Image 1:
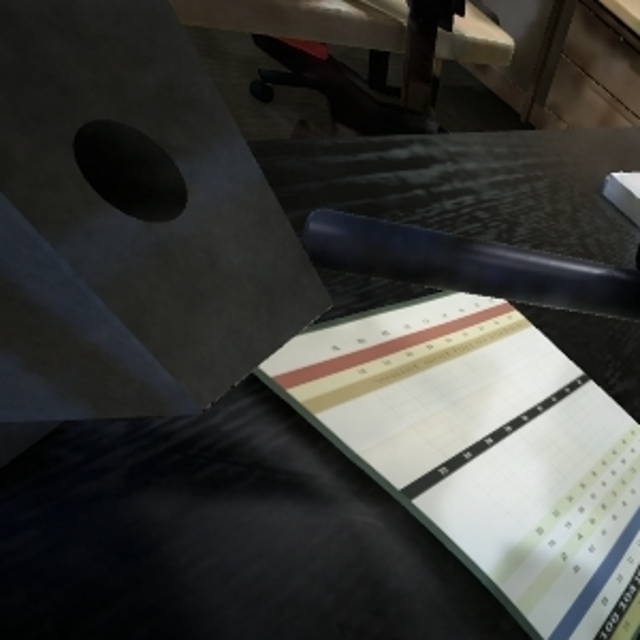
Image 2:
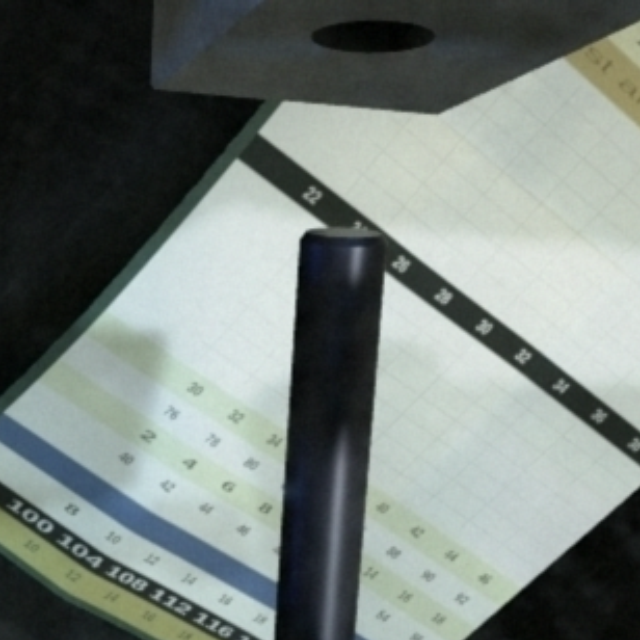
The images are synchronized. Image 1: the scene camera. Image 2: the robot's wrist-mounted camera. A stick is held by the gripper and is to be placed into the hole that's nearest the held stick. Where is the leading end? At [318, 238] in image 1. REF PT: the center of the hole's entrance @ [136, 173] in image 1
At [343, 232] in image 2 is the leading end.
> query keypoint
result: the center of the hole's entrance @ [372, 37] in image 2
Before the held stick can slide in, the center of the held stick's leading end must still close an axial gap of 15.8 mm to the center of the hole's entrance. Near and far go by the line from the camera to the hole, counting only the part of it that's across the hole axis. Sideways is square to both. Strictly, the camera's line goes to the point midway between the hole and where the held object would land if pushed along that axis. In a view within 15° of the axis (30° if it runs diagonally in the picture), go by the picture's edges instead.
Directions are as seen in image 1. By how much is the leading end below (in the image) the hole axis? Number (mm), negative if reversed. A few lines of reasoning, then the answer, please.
Leading end at [318, 238], hole at [136, 173]
Gap along the axis ≈ 15.8 mm
Pushed straight in, it lands at [197, 241]
Its miss has a component of 74.3 px toward the bottom of the picture
Scale that way ≈ 9.38 px/mm
Offset = 74.3 / 9.38 = 7.9 mm
Final answer: +7.9
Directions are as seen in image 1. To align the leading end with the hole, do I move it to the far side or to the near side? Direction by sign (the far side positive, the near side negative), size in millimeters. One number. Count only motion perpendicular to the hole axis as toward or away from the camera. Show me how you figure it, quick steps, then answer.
Image 1: leading end at [318, 238], hole at [136, 173]
Image 2: leading end at [343, 232], hole at [372, 37]
Let g be the gap along the axis, d the offset away from image 1's camera, and s the offset downward in image 1
s ≈ 7.9 mm
In image 1 it looks 13.3 mm out along the axis: 0.71 g + 0.71 d - 0.05 s = 13.3
In image 2 it looks 17.4 mm out along the axis: 0.97 g + 0.15 d + 0.2 s = 17.4
Solving: g = 15.8 mm, d = 3.5 mm
Final answer: -3.5
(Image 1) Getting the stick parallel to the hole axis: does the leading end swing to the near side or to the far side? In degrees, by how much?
far side, 8°
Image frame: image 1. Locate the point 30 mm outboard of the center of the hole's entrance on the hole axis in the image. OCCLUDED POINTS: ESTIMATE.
[395, 171]
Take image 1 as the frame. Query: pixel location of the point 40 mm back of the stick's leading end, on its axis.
[606, 290]
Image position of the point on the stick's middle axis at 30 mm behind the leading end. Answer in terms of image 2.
[321, 535]
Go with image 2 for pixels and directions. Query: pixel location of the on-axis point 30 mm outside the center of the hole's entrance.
[355, 379]
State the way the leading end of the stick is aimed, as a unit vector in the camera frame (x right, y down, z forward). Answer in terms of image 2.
[0.02, -0.94, -0.34]
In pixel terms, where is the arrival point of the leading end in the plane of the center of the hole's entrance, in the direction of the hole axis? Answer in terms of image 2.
[352, 61]
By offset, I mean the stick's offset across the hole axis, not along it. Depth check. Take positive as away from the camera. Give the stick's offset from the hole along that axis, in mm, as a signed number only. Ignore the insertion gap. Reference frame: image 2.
+8.5
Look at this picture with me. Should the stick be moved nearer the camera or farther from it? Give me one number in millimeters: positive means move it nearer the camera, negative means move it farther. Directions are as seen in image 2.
+8.5 mm
